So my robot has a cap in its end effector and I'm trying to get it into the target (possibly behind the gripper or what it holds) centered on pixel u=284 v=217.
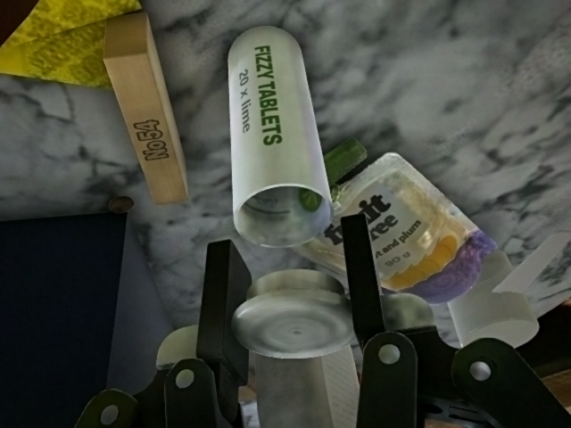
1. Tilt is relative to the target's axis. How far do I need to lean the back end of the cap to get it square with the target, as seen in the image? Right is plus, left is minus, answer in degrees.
4.2°
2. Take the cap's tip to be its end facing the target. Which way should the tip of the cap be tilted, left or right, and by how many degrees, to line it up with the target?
Left, 4.2 degrees
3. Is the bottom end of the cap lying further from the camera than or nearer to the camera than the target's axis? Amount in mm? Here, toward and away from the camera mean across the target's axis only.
6.9 mm further
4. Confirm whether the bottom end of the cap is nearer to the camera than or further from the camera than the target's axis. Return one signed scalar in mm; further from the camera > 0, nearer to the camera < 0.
6.9
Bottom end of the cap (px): [295, 296]
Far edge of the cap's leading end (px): [298, 319]
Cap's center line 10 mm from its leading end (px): [297, 328]
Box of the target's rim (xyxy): [236, 185, 330, 245]
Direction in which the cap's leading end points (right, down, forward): [-0.02, -0.77, 0.63]
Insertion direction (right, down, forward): [-0.10, -0.76, 0.64]
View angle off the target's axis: 50.6°
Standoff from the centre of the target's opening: 22.9 mm
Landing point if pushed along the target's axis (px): [287, 231]
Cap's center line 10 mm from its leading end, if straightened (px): [299, 328]
